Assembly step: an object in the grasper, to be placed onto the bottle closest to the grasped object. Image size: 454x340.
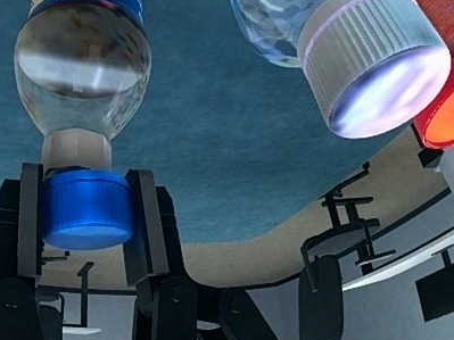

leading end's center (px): [83, 190]
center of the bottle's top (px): [74, 181]
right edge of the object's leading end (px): [128, 188]
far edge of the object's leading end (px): [82, 206]
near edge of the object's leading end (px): [85, 169]
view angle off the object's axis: 65 deg
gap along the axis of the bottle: 4.1 mm
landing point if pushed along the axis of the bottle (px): [84, 179]
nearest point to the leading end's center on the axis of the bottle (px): [74, 192]
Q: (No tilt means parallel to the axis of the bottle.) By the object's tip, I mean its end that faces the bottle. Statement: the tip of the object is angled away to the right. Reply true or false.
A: false
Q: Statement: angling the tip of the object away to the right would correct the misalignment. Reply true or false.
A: true
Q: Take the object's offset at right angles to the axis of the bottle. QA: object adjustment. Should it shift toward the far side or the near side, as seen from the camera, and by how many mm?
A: Far side, 2.5 mm
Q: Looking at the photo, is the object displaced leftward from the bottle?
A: No
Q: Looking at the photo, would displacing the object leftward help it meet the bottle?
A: Yes
